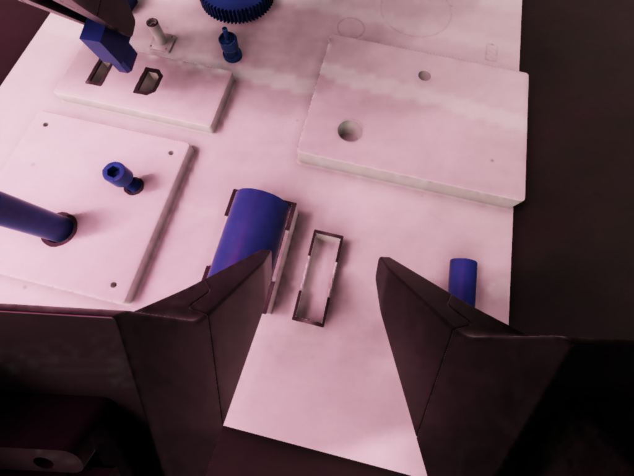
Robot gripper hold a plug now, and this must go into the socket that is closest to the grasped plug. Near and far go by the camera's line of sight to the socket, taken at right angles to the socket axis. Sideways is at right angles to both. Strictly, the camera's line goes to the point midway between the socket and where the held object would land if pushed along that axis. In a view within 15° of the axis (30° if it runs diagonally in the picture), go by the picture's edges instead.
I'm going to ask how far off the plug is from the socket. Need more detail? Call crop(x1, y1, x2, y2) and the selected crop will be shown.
crop(60, 0, 220, 160)
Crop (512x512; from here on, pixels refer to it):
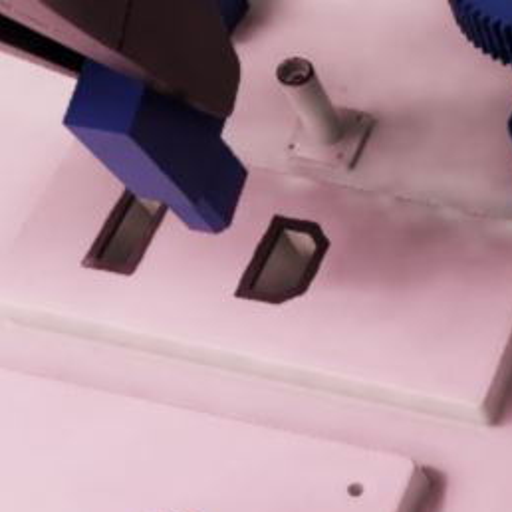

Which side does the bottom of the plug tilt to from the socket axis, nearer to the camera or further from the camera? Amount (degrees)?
further, 4 degrees

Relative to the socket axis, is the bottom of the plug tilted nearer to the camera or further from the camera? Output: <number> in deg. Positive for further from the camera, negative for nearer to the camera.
+4

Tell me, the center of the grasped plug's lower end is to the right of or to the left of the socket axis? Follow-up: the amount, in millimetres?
left, 3.4 mm

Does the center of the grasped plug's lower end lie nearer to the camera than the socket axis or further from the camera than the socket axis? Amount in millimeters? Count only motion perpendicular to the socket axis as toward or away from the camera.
nearer, 2.8 mm

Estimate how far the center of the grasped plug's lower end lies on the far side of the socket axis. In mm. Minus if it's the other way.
-2.8

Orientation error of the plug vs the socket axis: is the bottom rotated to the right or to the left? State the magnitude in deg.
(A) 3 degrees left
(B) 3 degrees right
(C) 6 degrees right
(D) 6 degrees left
C

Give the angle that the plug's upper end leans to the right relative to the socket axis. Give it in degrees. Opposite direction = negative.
-6

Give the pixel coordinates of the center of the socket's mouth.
(285, 261)

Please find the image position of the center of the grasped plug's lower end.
(220, 196)

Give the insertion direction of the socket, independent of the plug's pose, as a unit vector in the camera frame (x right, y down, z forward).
[-0.02, 0.27, 0.96]

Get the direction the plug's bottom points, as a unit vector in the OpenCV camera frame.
[0.02, 0.15, 0.99]

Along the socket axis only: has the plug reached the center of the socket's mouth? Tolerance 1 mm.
no

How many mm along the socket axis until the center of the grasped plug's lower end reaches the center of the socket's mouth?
20.1 mm

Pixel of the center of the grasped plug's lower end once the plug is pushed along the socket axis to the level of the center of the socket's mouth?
(277, 276)

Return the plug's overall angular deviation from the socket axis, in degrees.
8 degrees
